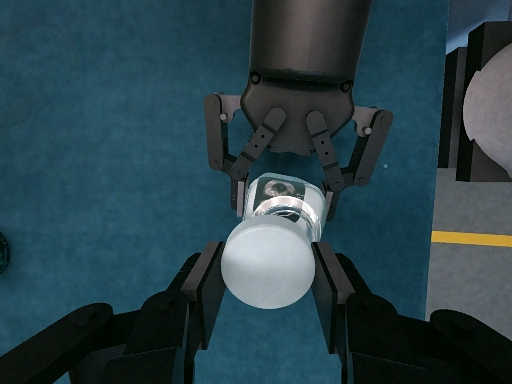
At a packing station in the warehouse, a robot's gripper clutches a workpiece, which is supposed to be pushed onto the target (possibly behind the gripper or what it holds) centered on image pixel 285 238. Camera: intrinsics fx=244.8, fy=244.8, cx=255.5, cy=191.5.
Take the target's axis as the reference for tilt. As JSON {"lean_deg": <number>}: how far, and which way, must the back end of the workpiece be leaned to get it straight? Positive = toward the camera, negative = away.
{"lean_deg": 9}
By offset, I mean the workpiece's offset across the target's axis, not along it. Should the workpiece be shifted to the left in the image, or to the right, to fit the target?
It should be shifted to the right.
